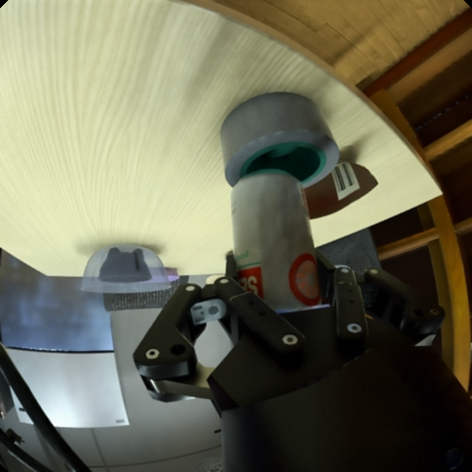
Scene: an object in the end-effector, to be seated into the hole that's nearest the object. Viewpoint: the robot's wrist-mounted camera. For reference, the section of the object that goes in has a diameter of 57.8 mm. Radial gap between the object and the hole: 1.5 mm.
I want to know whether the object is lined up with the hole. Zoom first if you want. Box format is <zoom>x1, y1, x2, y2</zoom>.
<zoom>140, 110, 360, 330</zoom>
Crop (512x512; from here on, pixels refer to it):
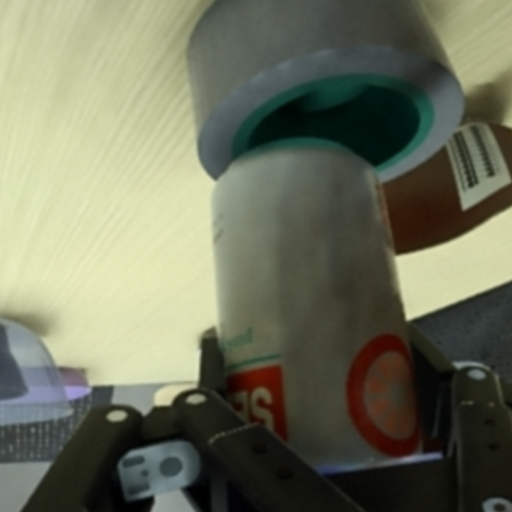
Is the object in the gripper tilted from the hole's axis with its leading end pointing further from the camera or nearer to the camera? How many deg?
2° further
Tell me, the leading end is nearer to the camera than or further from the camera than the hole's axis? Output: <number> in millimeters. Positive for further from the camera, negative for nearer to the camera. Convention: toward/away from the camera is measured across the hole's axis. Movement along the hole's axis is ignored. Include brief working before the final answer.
Leading end at [292, 174], hole at [334, 139]
Gap along the axis ≈ 7.8 mm
Pushed straight in, it lands at [288, 155]
Its miss has a component of 4.8 px further from the camera
Scale that way ≈ 1.45 px/mm
Offset = 4.8 / 1.45 = 3.3 mm
Answer: 3.3
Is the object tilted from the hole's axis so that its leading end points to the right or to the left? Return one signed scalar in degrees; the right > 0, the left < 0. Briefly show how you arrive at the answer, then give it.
Leading end at [292, 174]
50 mm back along its center line: [310, 316]
If it were straight, that would be at [320, 316]
The difference has a component of 9.8 px to the left
At about 3.22 px/mm, that's 9.8 / 3.22 = 3.0 mm
Its rear end leans asin(3.0 / 50) = 3° that way, so its leading end points to the right
Answer: 3
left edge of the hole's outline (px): [248, 159]
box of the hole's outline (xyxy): [246, 84, 420, 182]
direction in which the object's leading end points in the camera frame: [-0.06, -0.95, 0.30]
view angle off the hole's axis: 60°
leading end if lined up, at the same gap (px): [340, 158]
